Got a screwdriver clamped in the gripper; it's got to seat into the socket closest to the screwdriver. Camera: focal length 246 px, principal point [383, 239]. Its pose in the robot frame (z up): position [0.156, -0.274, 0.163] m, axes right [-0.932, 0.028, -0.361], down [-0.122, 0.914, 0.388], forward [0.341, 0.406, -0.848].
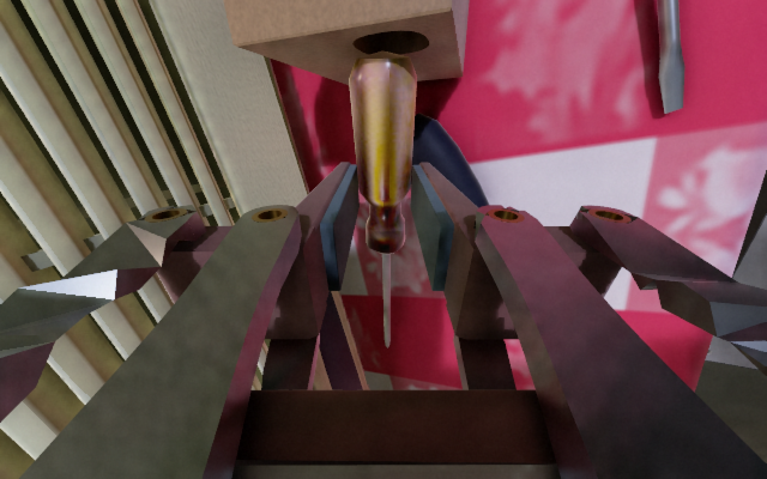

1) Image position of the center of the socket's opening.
[391, 44]

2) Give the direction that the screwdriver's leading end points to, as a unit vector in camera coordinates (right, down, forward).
[-0.02, -0.79, -0.61]

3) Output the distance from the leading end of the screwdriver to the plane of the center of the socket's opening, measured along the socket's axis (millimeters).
1.1 mm

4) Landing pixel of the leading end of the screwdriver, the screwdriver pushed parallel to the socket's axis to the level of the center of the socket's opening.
[382, 46]

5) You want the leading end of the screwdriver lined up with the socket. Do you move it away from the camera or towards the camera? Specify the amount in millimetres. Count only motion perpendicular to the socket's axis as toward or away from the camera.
Towards, 1.6 mm

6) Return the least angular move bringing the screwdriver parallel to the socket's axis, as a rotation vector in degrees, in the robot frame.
[12, 0, 5]

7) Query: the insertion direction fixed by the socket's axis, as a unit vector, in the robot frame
[0.00, -1.00, 0.00]

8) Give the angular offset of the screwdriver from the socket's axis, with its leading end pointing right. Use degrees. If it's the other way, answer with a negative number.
1

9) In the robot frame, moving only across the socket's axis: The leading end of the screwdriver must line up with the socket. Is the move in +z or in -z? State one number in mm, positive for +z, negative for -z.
0.5

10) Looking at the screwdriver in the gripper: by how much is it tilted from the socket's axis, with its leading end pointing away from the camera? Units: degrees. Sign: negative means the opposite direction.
-13
